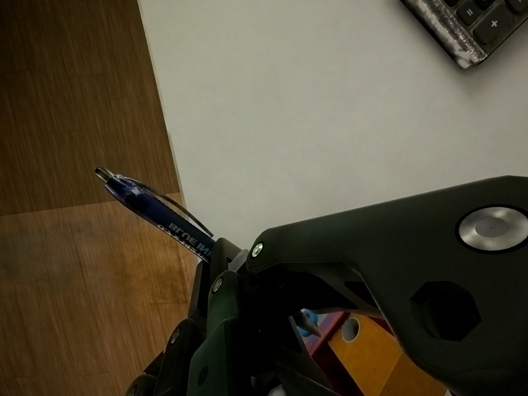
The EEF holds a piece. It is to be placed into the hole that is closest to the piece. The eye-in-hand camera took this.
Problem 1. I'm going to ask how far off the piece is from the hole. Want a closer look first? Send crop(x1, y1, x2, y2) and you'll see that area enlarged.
crop(260, 276, 380, 396)
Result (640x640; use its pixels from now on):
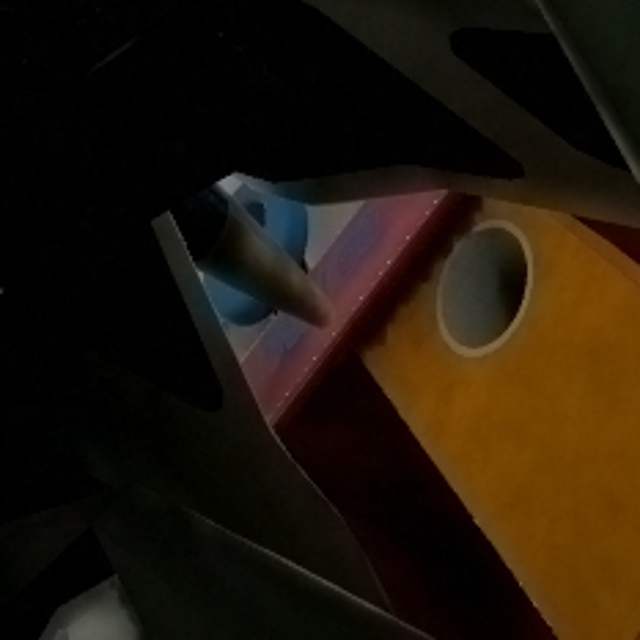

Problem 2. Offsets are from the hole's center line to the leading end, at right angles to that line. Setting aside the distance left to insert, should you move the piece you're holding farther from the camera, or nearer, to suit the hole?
Farther

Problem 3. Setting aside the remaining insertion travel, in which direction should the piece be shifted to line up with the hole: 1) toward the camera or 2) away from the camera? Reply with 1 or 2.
2

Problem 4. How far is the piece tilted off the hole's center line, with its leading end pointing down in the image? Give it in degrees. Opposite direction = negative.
3

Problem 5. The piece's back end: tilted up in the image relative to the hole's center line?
yes

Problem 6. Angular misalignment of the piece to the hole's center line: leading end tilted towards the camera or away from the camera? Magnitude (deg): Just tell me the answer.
away, 8 degrees
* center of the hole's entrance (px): [483, 285]
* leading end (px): [327, 317]
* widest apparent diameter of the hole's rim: 124 px
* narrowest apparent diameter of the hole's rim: 80 px
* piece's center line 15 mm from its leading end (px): [226, 241]
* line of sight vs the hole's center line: 54 degrees
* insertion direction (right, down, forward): [0.81, 0.58, 0.06]
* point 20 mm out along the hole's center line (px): [345, 191]
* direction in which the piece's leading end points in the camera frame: [0.75, 0.64, 0.18]
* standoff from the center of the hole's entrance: 19.3 mm
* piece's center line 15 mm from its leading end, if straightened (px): [214, 241]
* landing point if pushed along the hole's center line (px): [469, 412]
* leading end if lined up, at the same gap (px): [350, 195]
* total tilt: 8 degrees
